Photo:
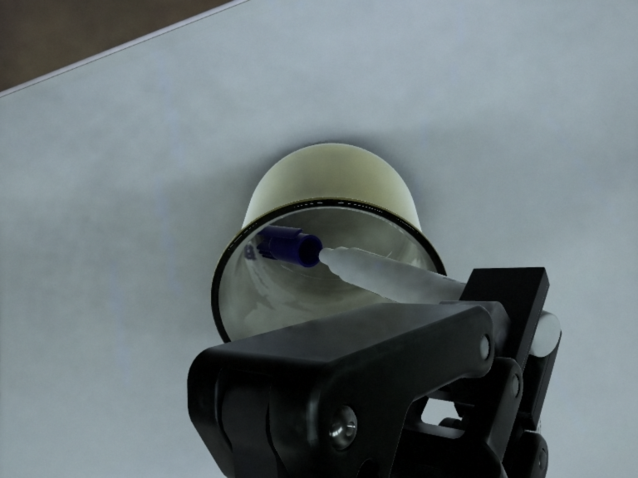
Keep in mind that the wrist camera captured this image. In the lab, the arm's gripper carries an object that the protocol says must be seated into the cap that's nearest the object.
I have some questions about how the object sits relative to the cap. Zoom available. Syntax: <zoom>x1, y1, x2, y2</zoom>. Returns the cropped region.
<zoom>260, 200, 360, 300</zoom>
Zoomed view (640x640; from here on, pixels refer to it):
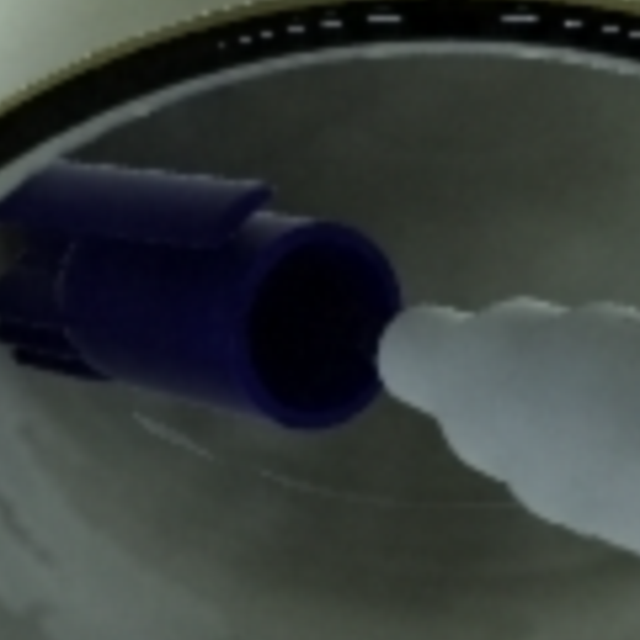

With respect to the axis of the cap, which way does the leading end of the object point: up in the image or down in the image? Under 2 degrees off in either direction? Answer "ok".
up

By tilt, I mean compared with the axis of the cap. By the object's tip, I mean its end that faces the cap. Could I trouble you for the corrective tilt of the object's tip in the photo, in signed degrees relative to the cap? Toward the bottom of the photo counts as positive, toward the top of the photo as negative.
+5.0°

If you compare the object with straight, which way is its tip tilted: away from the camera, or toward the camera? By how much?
Away from the camera, 4.4 degrees

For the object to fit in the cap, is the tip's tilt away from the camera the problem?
Yes

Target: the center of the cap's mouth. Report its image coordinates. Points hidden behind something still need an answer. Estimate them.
[320, 327]

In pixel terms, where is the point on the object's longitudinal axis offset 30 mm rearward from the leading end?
[602, 419]

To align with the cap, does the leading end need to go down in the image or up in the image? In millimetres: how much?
down, 0.1 mm

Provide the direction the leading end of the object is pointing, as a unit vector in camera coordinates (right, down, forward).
[-0.52, -0.17, 0.84]

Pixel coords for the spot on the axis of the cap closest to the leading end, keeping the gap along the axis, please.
[363, 335]

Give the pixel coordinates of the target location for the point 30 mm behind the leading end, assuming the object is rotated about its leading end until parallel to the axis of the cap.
[637, 385]

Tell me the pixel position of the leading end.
[366, 334]

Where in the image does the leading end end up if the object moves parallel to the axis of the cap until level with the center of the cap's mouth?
[323, 326]

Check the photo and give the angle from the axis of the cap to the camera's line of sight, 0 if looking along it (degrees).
36.5 degrees
